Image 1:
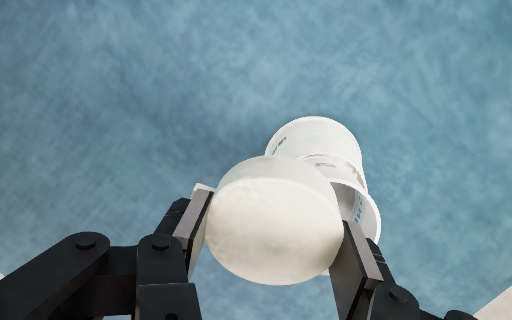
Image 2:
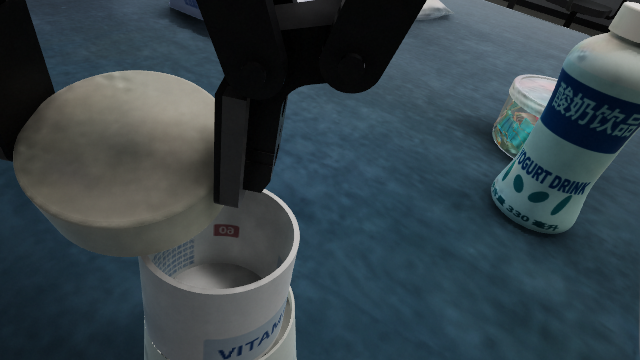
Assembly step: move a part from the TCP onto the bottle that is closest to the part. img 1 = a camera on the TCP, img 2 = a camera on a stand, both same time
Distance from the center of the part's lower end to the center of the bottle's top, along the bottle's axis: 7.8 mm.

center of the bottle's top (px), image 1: (327, 228)
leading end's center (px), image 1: (274, 207)
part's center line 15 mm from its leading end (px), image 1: (272, 231)
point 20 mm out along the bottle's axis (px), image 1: (335, 249)
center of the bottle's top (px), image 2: (221, 227)
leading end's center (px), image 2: (143, 177)
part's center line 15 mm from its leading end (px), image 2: (133, 146)
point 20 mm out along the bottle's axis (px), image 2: (224, 177)
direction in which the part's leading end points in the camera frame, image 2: [-0.16, 0.57, 0.81]
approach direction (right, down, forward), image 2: [-0.18, 0.78, 0.60]
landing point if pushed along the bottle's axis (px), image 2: (145, 196)
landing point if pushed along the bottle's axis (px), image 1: (274, 201)

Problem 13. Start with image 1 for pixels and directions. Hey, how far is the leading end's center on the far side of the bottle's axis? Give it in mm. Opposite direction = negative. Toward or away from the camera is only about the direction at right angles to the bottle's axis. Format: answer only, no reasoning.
-17.6

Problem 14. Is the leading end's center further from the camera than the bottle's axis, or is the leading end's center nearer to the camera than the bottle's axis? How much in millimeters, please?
nearer, 17.6 mm

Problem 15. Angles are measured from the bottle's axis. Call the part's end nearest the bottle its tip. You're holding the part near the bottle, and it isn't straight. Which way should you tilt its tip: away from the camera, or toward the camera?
away

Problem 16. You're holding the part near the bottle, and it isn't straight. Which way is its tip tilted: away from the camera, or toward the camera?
toward

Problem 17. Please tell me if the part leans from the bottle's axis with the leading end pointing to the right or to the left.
right

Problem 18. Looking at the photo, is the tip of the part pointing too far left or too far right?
It's pointing too far right.
